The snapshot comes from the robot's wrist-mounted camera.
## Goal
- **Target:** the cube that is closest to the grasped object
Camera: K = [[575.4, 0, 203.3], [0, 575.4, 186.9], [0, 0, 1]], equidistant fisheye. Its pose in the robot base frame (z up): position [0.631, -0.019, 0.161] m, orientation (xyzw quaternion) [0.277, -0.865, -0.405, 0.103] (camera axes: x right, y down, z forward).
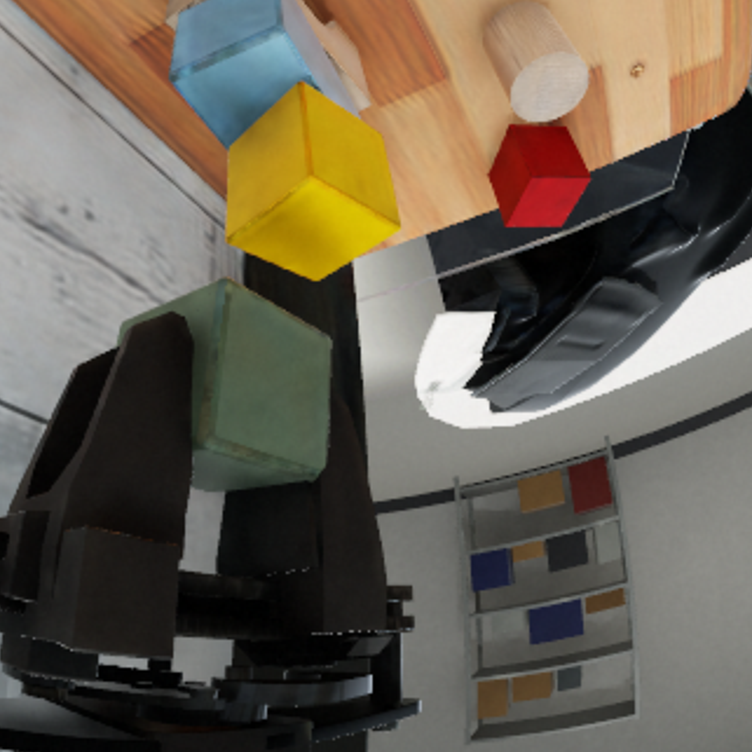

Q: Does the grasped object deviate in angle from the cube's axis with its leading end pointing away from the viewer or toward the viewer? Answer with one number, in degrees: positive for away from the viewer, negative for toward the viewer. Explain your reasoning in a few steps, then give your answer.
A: If it were straight, the grasped object would be seen about 63° from end-on
It's seen about 64° from end-on
Its rear end leans 64 - 63 = 1° away from the viewer, so its leading end points toward the viewer
So: -1
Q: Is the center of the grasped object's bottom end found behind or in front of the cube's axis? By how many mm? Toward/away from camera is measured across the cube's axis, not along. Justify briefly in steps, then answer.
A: Leading end at (225, 328), cube at (314, 237)
Gap along the axis ≈ 22.3 mm
Pushed straight on, it lands at (227, 234)
Its miss has a component of 6.4 px toward the viewer
Scale that way ≈ 2.75 px/mm
Offset = 6.4 / 2.75 = 2.3 mm
So: In front, 2.3 mm
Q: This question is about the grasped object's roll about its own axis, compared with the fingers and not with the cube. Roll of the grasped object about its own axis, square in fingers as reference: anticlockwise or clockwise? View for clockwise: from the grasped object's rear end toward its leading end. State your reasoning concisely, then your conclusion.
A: Across its leading end, its midline runs from (166, 297) to (275, 353)
Square in the fingers, that would run from (161, 300) to (280, 351)
So it's rolled about 6° clockwise
So: Clockwise
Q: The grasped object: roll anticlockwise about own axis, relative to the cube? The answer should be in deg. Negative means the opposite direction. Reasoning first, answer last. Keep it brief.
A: Across its leading end, its midline runs from (166, 297) to (275, 353)
Matched to the cube, that would run from (160, 301) to (282, 351)
So it's rolled about 8° clockwise
So: -8
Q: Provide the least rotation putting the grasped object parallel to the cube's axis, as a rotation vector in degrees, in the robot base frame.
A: [3, -3, 0]
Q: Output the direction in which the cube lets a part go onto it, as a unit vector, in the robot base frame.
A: [0.00, 0.00, -1.00]
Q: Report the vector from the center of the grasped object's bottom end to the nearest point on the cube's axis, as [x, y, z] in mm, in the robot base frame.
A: [-15.5, -10.3, 0.0]
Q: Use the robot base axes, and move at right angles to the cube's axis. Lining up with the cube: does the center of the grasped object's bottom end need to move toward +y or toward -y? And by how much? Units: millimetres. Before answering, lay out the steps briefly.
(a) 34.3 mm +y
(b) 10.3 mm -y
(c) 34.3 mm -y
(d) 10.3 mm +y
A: Move to the right ≈ 18.5 mm, along [-0.76, -0.65, 0.00]
Move away from the viewer ≈ 2.3 mm, along [-0.65, 0.76, 0.00]
y: 18.5 × -0.65 + 2.3 × 0.76 = -10.3 mm
So: b
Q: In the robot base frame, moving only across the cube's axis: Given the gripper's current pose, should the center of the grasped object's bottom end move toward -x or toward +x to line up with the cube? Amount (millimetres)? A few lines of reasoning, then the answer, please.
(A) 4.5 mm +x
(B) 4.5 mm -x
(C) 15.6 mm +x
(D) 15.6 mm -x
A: Move to the right ≈ 18.5 mm, along [-0.76, -0.65, 0.00]
Move away from the viewer ≈ 2.3 mm, along [-0.65, 0.76, 0.00]
x: 18.5 × -0.76 + 2.3 × -0.65 = -15.6 mm
So: D
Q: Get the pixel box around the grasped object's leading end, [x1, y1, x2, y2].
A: [118, 270, 334, 369]
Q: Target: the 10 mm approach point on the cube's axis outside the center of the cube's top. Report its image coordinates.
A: (317, 277)
